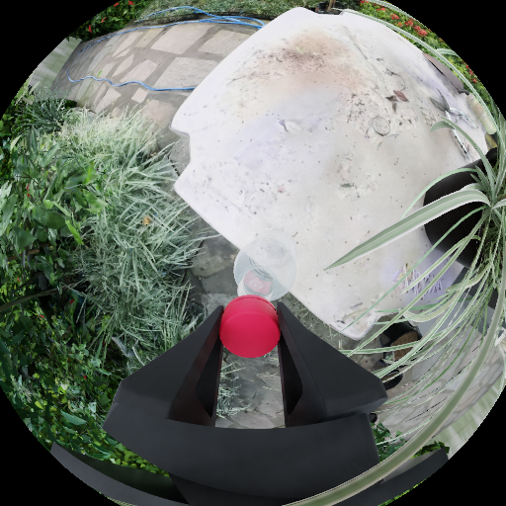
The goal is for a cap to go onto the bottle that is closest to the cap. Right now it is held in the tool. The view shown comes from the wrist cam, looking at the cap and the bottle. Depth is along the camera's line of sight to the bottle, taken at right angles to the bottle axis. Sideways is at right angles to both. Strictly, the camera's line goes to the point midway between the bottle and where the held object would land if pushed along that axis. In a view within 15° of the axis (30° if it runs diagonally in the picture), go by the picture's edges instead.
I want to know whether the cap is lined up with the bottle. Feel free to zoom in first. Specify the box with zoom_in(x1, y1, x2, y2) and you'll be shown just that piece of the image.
zoom_in(200, 260, 300, 360)
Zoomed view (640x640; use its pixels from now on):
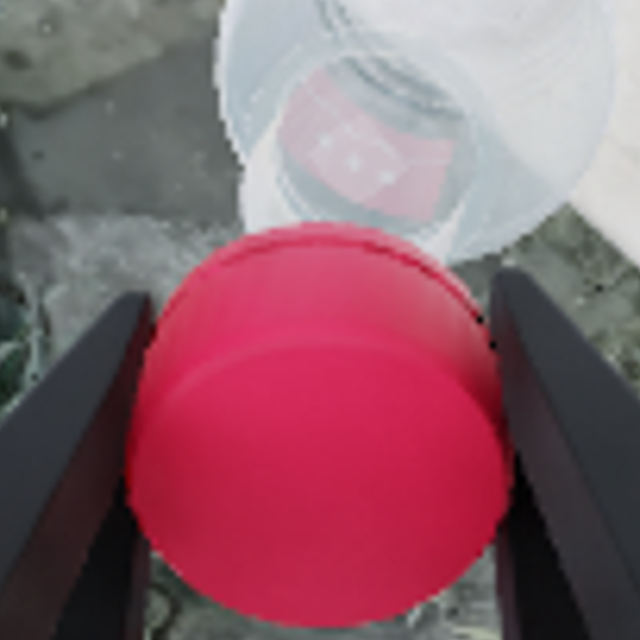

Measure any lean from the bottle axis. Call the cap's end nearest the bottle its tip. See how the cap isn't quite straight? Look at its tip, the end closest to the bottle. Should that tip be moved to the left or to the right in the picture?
Right

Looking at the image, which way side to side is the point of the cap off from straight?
Left

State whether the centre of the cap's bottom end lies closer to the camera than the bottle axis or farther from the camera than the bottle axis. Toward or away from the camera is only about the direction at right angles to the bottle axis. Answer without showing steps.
Farther

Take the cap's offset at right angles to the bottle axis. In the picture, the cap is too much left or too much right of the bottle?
Too much right

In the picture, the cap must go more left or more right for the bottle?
More left

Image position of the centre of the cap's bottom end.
[322, 378]

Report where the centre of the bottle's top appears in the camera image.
[347, 206]

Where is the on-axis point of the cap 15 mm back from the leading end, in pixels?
[319, 473]

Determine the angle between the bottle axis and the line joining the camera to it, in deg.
25 deg

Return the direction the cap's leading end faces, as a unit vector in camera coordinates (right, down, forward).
[0.00, -0.21, 0.98]

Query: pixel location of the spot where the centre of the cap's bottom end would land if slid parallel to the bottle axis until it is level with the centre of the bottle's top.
[376, 245]

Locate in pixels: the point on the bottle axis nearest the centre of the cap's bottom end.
[285, 332]
